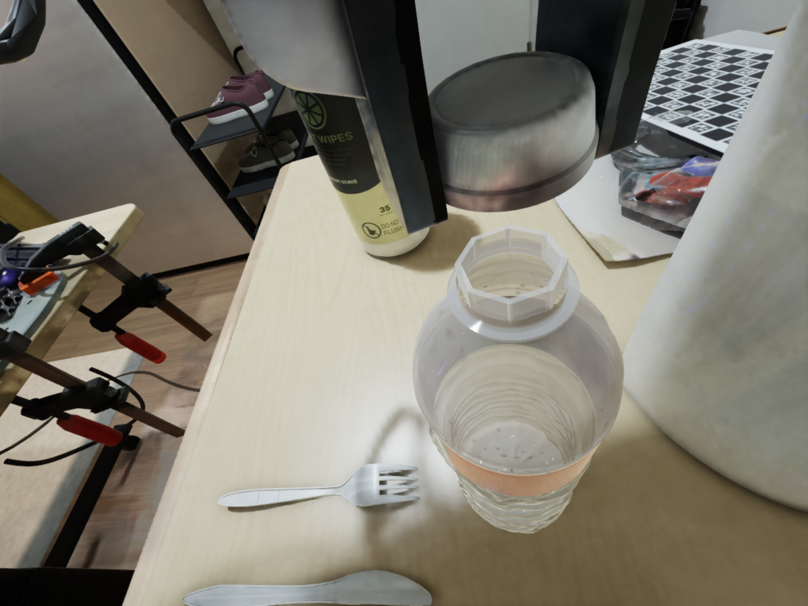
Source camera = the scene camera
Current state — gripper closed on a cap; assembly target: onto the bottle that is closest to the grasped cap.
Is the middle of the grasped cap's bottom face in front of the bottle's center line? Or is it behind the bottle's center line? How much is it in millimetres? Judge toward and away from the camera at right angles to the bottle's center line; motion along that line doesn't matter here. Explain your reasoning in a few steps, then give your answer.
Bottom at (502, 155), bottle at (509, 260)
Gap along the axis ≈ 24.4 mm
Pushed straight on, it lands at (505, 253)
Its miss has a component of 7.0 px away from the viewer
Scale that way ≈ 3.13 px/mm
Offset = 7.0 / 3.13 = 2.2 mm
=> 2.2 mm behind
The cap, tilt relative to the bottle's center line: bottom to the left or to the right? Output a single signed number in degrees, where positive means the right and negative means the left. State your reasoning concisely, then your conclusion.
Bottom at (502, 155)
10 mm back along its center line: (501, 97)
If it were straight, that would be at (501, 96)
The difference has a component of 0.3 px to the right
At about 6.74 px/mm, that's 0.3 / 6.74 = 0.0 mm
Its back end leans asin(0.0 / 10) = 0° that way
=> 0
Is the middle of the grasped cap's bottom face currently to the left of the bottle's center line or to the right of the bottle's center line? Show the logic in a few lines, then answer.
Bottom at (502, 155), bottle at (509, 260)
Gap along the axis ≈ 24.4 mm
Pushed straight on, it lands at (505, 253)
Its miss has a component of 3.1 px to the left
Scale that way ≈ 4.56 px/mm
Offset = 3.1 / 4.56 = 0.7 mm
=> Left
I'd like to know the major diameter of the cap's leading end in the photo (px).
175
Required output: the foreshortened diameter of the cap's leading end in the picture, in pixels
98
